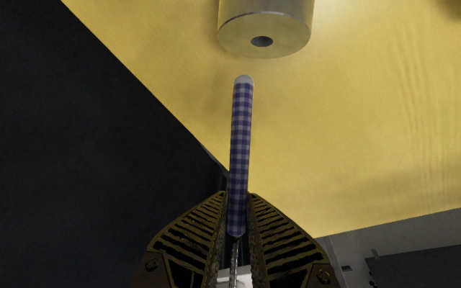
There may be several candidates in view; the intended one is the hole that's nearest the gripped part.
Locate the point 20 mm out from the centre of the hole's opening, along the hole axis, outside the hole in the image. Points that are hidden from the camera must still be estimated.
[258, 73]

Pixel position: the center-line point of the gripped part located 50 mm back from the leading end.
[239, 151]

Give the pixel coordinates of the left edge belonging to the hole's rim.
[250, 41]

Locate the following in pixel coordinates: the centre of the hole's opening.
[261, 41]

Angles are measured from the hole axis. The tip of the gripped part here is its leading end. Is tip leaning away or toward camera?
away

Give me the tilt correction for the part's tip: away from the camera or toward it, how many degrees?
Toward the camera, 14°

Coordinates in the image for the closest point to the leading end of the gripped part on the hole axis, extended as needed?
[258, 77]

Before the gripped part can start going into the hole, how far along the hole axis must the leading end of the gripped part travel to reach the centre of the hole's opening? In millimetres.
23.0 mm

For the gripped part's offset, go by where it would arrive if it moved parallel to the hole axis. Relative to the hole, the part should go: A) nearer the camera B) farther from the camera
B

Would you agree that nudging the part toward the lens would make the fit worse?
Yes

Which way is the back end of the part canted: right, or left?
It's canted right.

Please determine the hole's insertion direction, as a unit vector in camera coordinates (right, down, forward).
[0.08, -0.99, -0.09]

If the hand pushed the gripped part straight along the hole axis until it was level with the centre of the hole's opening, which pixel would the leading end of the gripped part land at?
[246, 39]

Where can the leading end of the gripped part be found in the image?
[243, 76]

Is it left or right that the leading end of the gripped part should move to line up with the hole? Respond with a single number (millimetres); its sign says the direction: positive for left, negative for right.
-9.7

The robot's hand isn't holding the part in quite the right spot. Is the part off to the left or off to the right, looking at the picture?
It's off to the left.
